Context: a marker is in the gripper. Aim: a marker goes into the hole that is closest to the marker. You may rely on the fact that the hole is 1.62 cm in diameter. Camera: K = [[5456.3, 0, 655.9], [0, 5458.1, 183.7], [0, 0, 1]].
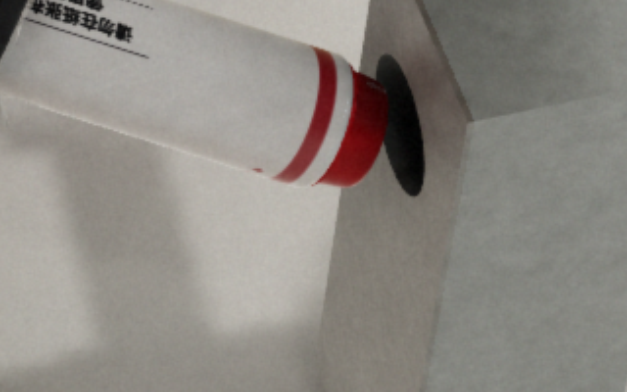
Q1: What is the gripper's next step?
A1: Tilt the marker's back end 26.7° toward the bottom of the picture and 11.6° away from the viewer, pivoting on its leading end. Then push it straight in.
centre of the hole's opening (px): [399, 125]
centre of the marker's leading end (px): [365, 133]
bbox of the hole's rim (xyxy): [375, 54, 424, 196]
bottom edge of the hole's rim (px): [414, 196]
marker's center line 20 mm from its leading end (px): [205, 82]
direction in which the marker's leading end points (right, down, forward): [0.85, 0.27, 0.45]
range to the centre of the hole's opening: 60.7 cm
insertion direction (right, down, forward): [0.93, -0.20, 0.31]
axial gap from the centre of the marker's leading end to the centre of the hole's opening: 4.1 mm
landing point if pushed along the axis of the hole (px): [400, 126]
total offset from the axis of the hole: 0.2 mm
